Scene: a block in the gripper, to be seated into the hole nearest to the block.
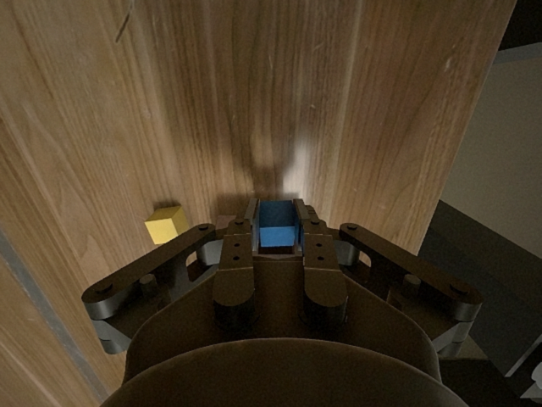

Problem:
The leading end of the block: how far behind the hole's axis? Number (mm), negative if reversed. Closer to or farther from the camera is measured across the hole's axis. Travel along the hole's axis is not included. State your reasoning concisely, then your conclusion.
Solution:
Leading end at (276, 232), hole at (275, 238)
Gap along the axis ≈ 3.0 mm
Pushed straight in, it lands at (276, 234)
Its miss has a component of 3.2 px away from the viewer
Scale that way ≈ 1.05 px/mm
Offset = 3.2 / 1.05 = 3.0 mm
Final answer: 3.0
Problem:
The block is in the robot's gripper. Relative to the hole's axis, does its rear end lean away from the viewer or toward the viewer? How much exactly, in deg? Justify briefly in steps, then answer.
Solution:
Leading end at (276, 232)
20 mm back along its center line: (276, 217)
If it were straight, that would be at (276, 218)
The difference has a component of 0.5 px away from the viewer
At about 1.08 px/mm, that's 0.5 / 1.08 = 0.5 mm
Its rear end leans asin(0.5 / 20) = 1° that way, so its leading end points toward the viewer
Final answer: away, 1 degree
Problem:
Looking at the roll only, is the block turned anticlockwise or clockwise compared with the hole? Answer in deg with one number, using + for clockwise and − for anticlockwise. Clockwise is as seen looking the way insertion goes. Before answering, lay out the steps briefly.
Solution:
Across its leading end, its midline runs from (260, 233) to (291, 232)
Matched to the hole, that would run from (260, 232) to (291, 232)
So it's rolled about 2° anticlockwise
Final answer: -2
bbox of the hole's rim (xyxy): [256, 223, 294, 254]
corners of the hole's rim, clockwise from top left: (258, 223), (292, 223), (294, 254), (256, 254)
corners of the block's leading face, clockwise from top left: (260, 220), (290, 219), (293, 245), (260, 247)
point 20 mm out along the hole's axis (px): (275, 223)
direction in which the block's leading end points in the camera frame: [0.01, 0.67, 0.74]
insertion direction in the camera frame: [0.00, 0.65, 0.76]
